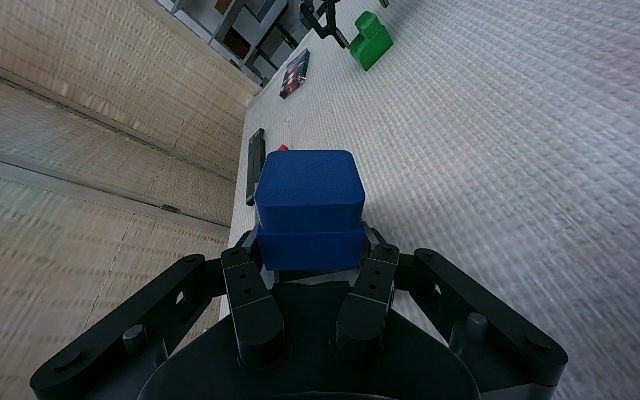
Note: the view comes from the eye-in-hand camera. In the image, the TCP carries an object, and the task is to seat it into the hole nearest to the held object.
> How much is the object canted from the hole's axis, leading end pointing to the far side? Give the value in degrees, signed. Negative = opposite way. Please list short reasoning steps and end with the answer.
If it were straight, the object would be seen about 31° from end-on
It's seen about 40° from end-on
Its tail end leans 40 - 31 = 9° to the far side, so its leading end points to the near side
Answer: -9
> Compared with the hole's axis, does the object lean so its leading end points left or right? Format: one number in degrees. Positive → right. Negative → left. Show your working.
Leading end at (311,234)
50 mm back along its center line: (310,183)
If it were straight, that would be at (310,192)
The difference has a component of 0.3 px left
At about 1.58 px/mm, that's 0.3 / 1.58 = 0.2 mm
Its tail end leans asin(0.2 / 50) = 0° that way
Answer: 0
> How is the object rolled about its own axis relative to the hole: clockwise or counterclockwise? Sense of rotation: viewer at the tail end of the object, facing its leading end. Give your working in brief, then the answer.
Across its leading end, its midline runs from (272,235) to (350,233)
Matched to the hole, that would run from (271,240) to (349,228)
So it's rolled about 9° clockwise
Answer: Clockwise
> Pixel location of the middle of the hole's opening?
(311,238)
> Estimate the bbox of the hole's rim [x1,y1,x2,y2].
[270, 203, 359, 284]
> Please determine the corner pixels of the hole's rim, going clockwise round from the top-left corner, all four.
(270,213), (338,203), (359,268), (274,284)
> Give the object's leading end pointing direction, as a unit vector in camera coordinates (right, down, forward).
[-0.01, 0.76, 0.65]
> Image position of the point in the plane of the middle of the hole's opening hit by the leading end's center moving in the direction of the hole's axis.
(311,239)
